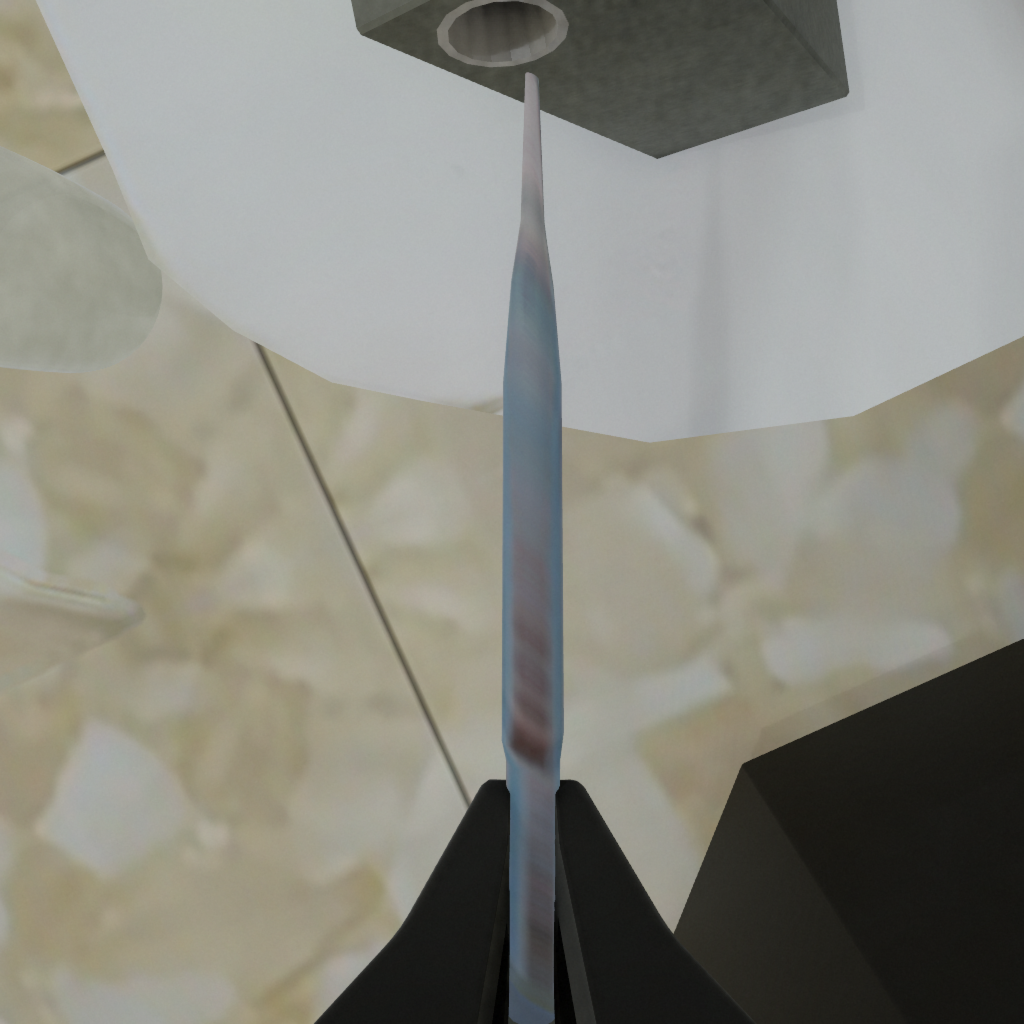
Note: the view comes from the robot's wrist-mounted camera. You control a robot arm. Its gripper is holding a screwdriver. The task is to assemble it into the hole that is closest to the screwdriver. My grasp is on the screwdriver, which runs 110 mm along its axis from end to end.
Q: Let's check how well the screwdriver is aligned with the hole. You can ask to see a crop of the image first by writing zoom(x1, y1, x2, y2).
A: zoom(210, 0, 800, 590)
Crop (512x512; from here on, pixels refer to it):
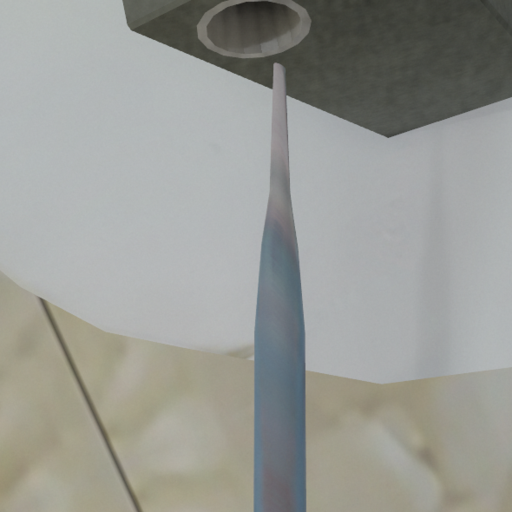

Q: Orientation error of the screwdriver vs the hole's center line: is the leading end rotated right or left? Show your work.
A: Leading end at [279, 66]
50 mm back along its center line: [279, 474]
If it were straight, that would be at [349, 467]
The difference has a component of 70.3 px left
At about 7.8 px/mm, that's 70.3 / 7.8 = 9.0 mm
Its tail end leans asin(9.0 / 50) = 10° that way, so its leading end points right
=> right

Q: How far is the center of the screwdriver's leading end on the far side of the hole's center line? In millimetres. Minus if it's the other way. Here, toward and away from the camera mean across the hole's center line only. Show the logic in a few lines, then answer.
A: Leading end at [279, 66], hole at [255, 29]
Gap along the axis ≈ 4.2 mm
Pushed straight in, it lands at [273, 31]
Its miss has a component of 5.6 px to the far side
Scale that way ≈ 3.44 px/mm
Offset = 5.6 / 3.44 = 1.6 mm
=> 1.6

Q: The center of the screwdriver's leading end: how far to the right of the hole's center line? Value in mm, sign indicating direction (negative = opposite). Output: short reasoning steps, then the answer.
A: Leading end at [279, 66], hole at [255, 29]
Gap along the axis ≈ 4.2 mm
Pushed straight in, it lands at [273, 31]
Its miss has a component of 17.8 px right
Scale that way ≈ 8.37 px/mm
Offset = 17.8 / 8.37 = 2.1 mm
=> 2.1

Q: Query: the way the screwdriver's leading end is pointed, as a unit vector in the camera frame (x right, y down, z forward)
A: [0.00, -0.99, -0.11]
